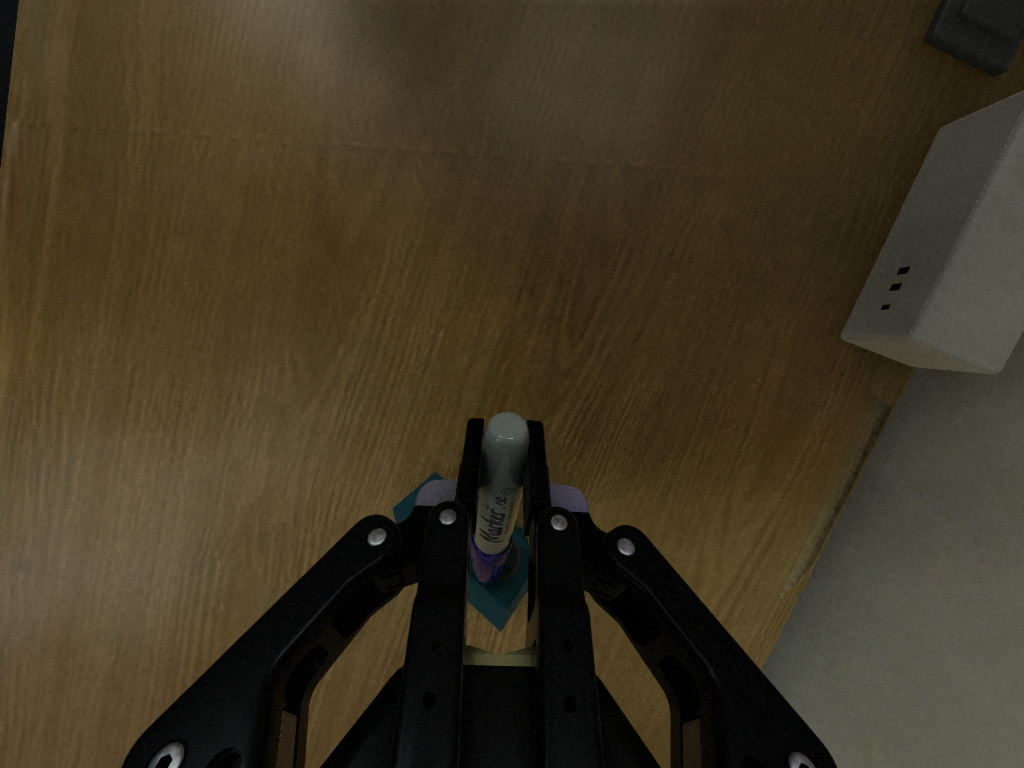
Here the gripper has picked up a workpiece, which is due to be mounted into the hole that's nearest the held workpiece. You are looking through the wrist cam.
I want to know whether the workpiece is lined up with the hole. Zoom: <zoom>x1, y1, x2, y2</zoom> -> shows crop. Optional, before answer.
<zoom>390, 480, 550, 640</zoom>
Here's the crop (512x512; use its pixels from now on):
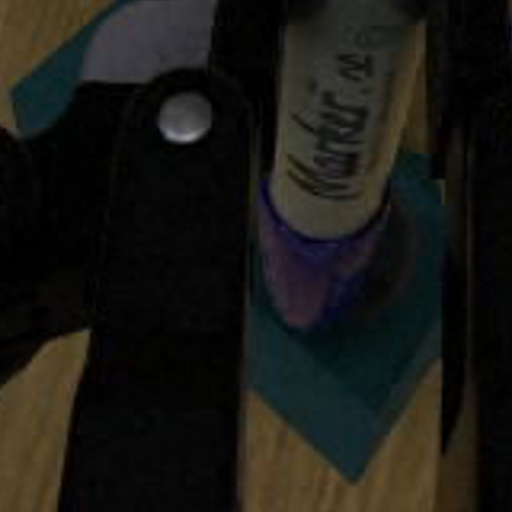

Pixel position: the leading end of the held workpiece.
x=311, y=287

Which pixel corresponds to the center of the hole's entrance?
x=347, y=240

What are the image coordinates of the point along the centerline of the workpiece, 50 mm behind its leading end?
x=328, y=162

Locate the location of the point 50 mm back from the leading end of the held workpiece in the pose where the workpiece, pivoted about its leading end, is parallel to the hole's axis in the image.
x=331, y=152

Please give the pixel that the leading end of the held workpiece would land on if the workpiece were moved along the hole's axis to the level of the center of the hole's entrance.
x=308, y=306

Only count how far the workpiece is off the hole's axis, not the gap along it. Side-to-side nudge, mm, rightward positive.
5.4 mm

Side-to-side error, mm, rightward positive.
-5.4 mm

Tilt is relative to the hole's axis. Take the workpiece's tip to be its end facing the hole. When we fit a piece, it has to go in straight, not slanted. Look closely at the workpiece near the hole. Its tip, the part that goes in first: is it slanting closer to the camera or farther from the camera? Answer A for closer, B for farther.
B

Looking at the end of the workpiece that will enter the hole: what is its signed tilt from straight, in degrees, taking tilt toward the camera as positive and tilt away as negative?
-2°

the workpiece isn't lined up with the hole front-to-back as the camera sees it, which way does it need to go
back, away from the camera

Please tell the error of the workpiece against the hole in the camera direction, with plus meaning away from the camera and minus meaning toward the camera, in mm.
-13.5 mm
